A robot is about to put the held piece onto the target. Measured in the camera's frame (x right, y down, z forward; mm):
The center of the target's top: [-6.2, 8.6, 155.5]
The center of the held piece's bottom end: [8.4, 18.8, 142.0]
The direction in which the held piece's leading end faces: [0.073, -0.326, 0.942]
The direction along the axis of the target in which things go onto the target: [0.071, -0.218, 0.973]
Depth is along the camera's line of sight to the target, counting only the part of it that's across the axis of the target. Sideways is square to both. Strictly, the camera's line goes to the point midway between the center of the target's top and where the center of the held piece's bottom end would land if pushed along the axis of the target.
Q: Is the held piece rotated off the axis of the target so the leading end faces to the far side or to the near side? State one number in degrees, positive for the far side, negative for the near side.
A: -6
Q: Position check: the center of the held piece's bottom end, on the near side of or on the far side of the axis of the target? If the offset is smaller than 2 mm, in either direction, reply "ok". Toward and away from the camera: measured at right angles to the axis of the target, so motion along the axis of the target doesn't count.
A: Far side
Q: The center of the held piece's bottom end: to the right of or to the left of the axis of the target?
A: Right
